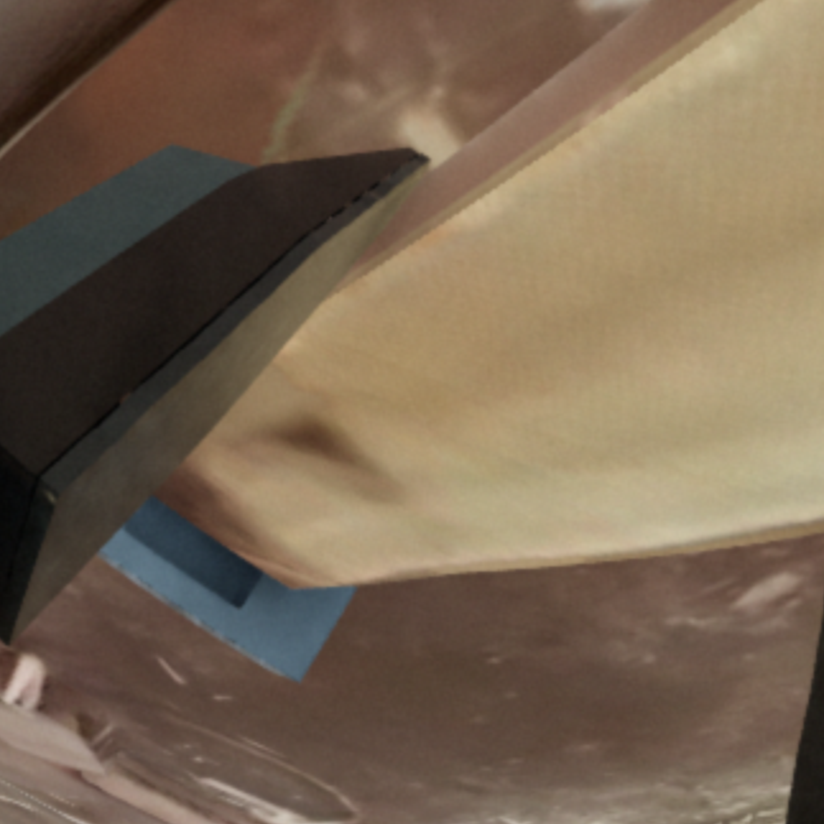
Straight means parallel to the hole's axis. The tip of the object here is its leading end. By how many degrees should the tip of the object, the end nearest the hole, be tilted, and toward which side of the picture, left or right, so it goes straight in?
4° to the right
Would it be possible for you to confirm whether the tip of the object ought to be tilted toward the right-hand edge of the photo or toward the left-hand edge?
It ought to be tilted toward the right-hand edge.
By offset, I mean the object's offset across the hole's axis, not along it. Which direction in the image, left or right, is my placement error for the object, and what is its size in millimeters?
Right, 12.3 mm
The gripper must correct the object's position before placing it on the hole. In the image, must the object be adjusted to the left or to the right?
To the left
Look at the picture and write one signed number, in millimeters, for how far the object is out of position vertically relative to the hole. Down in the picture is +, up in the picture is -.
-4.0 mm
